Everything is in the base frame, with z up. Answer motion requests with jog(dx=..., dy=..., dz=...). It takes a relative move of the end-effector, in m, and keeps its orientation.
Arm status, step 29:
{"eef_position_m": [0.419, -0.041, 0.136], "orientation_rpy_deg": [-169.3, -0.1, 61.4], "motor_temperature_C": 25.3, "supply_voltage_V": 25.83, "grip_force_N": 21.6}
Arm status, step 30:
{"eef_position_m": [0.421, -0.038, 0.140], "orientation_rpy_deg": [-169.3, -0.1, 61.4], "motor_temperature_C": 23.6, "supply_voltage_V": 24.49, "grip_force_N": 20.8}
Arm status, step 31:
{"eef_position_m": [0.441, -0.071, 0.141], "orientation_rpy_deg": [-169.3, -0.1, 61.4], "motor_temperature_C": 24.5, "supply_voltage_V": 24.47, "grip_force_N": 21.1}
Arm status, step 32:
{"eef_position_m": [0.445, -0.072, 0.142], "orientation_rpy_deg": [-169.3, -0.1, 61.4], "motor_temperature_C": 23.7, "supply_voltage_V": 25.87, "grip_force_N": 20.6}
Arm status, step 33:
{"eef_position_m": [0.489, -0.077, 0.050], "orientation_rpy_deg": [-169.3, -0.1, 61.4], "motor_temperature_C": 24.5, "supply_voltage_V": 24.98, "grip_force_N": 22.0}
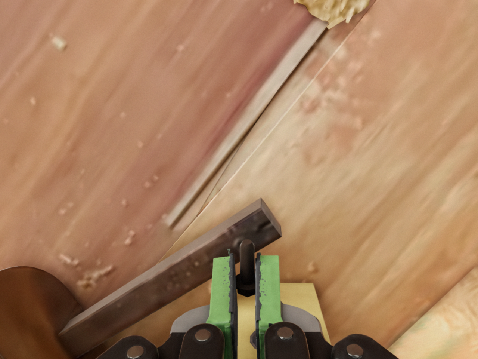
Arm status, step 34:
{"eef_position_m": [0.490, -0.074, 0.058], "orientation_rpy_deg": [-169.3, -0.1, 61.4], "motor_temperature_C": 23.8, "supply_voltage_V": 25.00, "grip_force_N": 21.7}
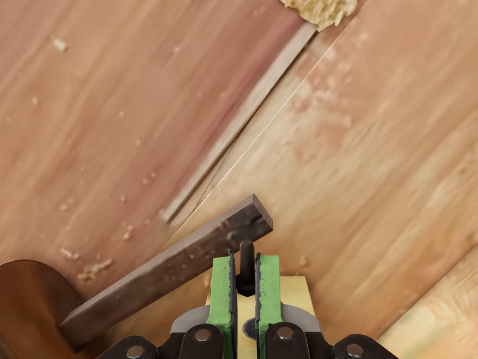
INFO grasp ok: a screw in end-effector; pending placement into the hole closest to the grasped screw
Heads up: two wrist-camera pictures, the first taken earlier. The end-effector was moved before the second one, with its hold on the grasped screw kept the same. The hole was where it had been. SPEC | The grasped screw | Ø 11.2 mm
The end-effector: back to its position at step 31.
jog(dx=-0.049, dy=0.003, dz=0.083)

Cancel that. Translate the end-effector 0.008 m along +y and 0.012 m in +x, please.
jog(dx=0.012, dy=0.008, dz=0.000)
